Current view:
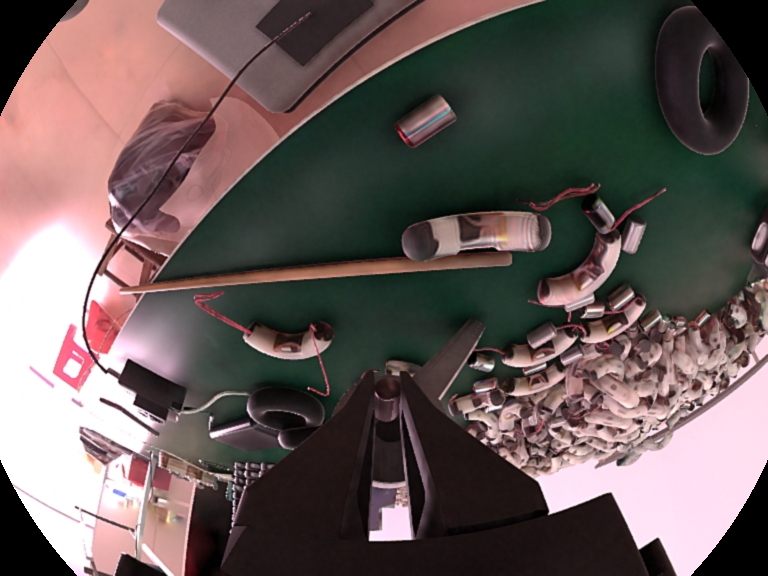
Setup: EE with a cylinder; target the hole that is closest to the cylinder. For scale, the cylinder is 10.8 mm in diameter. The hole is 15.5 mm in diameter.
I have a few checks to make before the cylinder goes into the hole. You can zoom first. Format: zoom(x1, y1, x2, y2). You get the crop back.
zoom(330, 360, 430, 460)
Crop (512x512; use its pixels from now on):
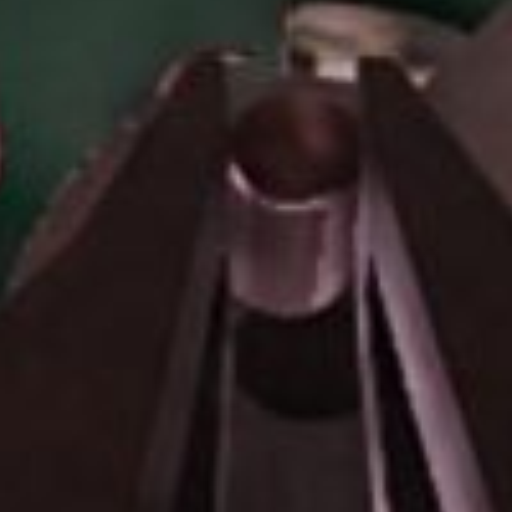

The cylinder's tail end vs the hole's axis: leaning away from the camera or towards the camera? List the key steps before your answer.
If it were straight, the cylinder would be seen about 21° from end-on
It's seen about 30° from end-on
Its tail end leans 30 - 21 = 9° away from the camera, so its leading end points towards the camera
Answer: Away

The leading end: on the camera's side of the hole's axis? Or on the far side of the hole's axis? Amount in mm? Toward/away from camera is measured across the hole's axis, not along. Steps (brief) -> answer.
Leading end at (286, 263), hole at (310, 336)
Gap along the axis ≈ 3.8 mm
Pushed straight in, it lands at (283, 278)
Its miss has a component of 52.5 px away from the camera
Scale that way ≈ 10.57 px/mm
Offset = 52.5 / 10.57 = 5.0 mm
Answer: Far side, 5.0 mm
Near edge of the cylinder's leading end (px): (275, 317)
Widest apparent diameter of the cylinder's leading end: 128 px
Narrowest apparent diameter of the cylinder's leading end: 107 px
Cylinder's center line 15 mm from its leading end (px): (296, 167)
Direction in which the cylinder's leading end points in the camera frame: [-0.05, 0.81, 0.58]
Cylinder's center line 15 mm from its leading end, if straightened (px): (296, 194)
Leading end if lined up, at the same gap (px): (314, 322)
